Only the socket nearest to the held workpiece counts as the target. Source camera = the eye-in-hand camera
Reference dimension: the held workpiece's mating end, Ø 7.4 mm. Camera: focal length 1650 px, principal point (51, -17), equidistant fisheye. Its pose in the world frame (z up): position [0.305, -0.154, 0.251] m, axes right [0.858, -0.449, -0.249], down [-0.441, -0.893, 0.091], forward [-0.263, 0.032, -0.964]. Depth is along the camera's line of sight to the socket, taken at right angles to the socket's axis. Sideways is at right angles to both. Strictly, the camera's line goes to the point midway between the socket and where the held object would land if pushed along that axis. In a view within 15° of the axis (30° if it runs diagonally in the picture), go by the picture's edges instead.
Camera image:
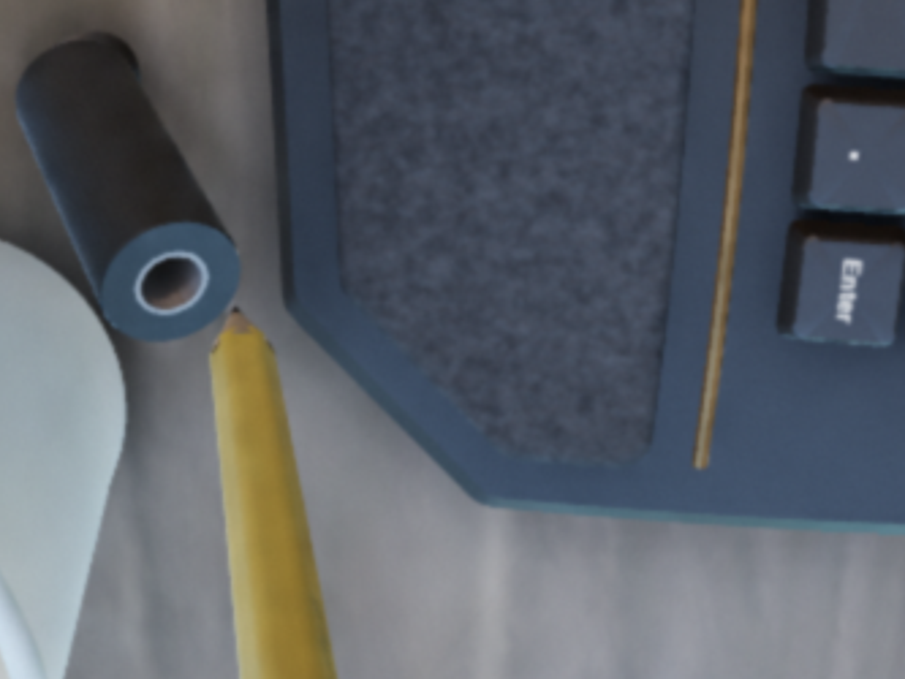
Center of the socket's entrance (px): (171, 283)
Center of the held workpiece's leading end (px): (235, 308)
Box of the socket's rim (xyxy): [140, 256, 202, 309]
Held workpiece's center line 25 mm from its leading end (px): (246, 386)
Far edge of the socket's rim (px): (183, 305)
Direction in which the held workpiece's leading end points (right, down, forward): [0.05, -0.16, 0.99]
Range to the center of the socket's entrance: 21.1 cm
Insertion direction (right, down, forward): [-0.23, -0.41, 0.88]
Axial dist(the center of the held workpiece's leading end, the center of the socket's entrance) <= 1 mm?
No
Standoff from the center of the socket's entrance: 0.79 cm
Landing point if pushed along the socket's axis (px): (215, 273)
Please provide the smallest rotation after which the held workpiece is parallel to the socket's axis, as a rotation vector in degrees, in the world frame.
[22, 7, -2]
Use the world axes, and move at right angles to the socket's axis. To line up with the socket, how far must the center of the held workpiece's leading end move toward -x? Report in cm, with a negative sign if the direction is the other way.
0.51
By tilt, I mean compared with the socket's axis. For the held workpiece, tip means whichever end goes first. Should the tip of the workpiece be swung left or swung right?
It should be swung left.
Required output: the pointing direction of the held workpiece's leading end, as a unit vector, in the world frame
[-0.14, 0.15, -0.98]
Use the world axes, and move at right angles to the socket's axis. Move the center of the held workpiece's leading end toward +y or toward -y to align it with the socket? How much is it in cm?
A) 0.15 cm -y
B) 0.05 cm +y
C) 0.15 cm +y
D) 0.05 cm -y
C
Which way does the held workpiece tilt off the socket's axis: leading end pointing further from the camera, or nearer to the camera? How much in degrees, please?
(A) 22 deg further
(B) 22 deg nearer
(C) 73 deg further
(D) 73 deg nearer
A
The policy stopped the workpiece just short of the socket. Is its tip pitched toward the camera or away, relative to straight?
Its tip is pitched away from the camera.
